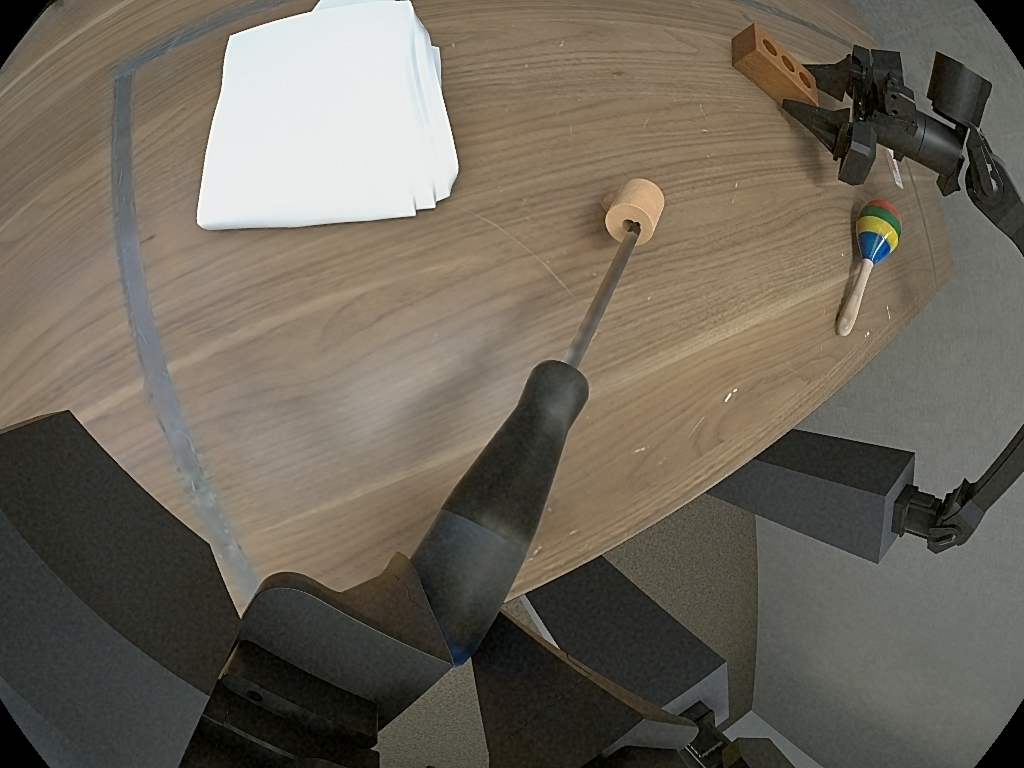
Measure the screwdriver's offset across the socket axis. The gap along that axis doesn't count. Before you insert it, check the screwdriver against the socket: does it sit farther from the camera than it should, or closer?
Closer

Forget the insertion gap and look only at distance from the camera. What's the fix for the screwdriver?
Move it away from the camera.

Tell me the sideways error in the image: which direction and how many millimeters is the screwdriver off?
Right, 4 mm

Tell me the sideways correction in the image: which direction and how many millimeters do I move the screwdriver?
Left, 4 mm

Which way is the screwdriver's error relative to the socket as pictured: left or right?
Right
